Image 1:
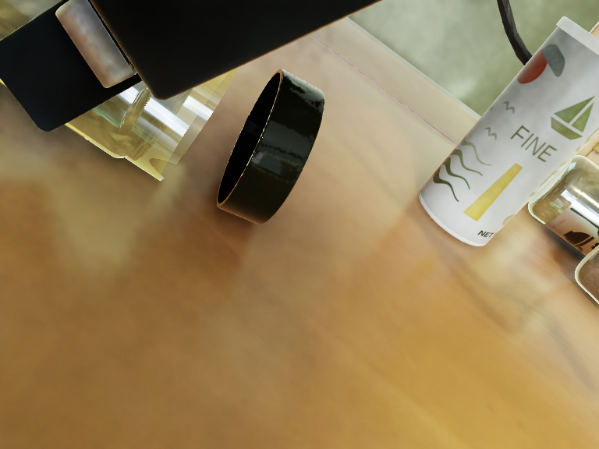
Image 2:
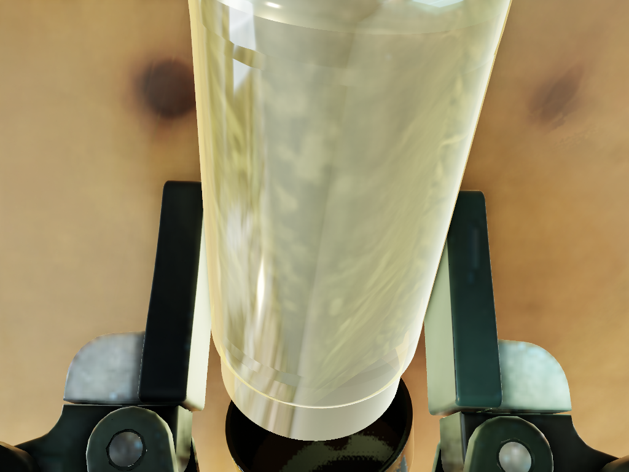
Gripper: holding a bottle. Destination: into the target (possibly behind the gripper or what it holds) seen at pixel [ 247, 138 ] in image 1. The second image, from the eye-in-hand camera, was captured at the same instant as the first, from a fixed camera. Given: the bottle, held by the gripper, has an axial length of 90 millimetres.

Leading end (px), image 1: (199, 123)
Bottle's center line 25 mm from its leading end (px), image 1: (123, 70)
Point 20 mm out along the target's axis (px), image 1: (182, 107)
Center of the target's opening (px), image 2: (317, 410)
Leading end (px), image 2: (311, 360)
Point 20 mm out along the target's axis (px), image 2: (306, 349)
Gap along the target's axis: 14.0 mm
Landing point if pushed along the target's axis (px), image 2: (318, 401)
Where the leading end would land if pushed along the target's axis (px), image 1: (243, 144)

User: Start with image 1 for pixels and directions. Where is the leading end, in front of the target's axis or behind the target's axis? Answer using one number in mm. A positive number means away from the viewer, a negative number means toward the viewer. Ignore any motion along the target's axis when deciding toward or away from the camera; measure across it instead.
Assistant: 1.4

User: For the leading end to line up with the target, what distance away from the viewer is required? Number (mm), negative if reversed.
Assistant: -1.4

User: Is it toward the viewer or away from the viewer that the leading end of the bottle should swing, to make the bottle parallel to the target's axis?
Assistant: Away

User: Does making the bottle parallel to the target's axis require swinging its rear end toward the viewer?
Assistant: Yes

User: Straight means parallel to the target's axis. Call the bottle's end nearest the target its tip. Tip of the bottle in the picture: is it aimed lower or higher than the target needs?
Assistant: lower

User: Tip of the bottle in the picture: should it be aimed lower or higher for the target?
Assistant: higher

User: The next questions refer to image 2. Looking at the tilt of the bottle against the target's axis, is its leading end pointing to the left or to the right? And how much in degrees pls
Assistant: 10 degrees left

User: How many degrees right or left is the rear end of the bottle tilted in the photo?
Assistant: 10° right.
